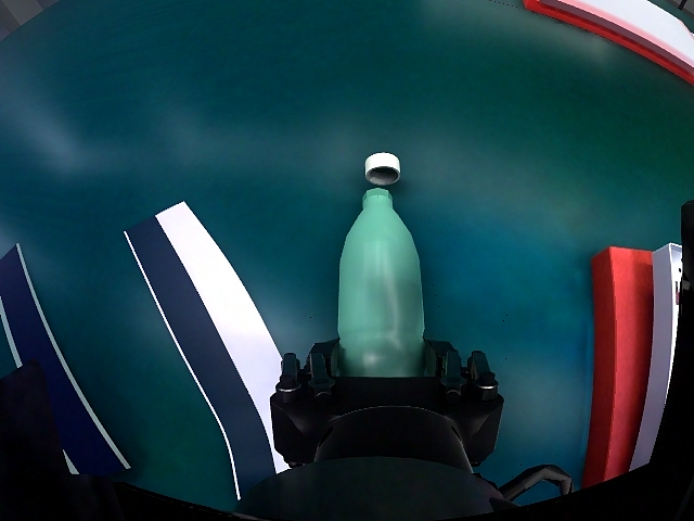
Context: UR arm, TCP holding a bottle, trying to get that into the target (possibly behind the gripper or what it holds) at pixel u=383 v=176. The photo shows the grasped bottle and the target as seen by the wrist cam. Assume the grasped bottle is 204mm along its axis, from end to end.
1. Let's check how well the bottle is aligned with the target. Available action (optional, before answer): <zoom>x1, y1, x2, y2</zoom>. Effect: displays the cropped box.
<zoom>280, 140, 430, 290</zoom>
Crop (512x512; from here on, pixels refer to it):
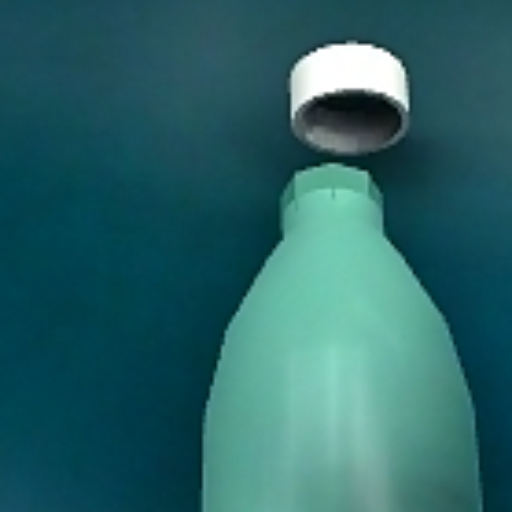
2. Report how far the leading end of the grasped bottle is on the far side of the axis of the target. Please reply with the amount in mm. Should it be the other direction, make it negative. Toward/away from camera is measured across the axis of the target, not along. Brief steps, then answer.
Leading end at (331, 195), target at (350, 123)
Gap along the axis ≈ 18.4 mm
Pushed straight in, it lands at (328, 134)
Its miss has a component of 10.1 px away from the camera
Scale that way ≈ 2.14 px/mm
Offset = 10.1 / 2.14 = 4.7 mm
Final answer: +4.7
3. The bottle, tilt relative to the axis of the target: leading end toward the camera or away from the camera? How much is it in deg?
away, 9 degrees
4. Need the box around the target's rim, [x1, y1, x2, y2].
[300, 93, 401, 150]
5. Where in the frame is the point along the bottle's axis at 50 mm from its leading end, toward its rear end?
(337, 367)
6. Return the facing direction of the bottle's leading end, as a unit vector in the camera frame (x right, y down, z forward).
[0.02, -0.88, 0.47]
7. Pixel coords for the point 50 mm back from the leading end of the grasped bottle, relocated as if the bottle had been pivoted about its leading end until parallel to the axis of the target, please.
(338, 381)
